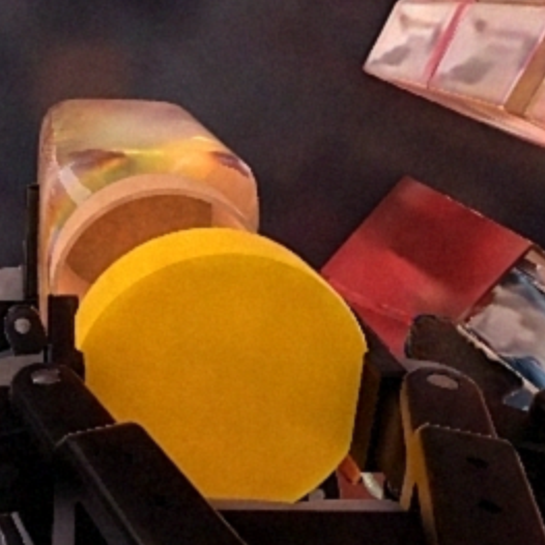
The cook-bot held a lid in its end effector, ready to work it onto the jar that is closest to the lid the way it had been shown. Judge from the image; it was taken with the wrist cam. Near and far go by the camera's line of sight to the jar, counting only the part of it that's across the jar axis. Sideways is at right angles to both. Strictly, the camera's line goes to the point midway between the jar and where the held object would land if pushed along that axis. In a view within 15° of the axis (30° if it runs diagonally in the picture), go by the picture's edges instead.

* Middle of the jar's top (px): (161,294)
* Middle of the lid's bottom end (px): (203,360)
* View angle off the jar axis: 27 degrees
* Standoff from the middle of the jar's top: 25.1 mm
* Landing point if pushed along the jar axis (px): (181,308)
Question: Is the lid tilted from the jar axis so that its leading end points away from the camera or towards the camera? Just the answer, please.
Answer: Away
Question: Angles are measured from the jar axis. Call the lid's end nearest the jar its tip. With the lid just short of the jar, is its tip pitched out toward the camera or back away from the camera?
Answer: Back away from the camera
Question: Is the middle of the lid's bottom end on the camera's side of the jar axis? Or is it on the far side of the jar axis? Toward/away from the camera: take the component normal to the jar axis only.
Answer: Far side
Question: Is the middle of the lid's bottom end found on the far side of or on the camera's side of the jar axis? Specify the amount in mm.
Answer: 5.7 mm to the far side
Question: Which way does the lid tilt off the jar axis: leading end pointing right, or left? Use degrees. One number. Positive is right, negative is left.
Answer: 0
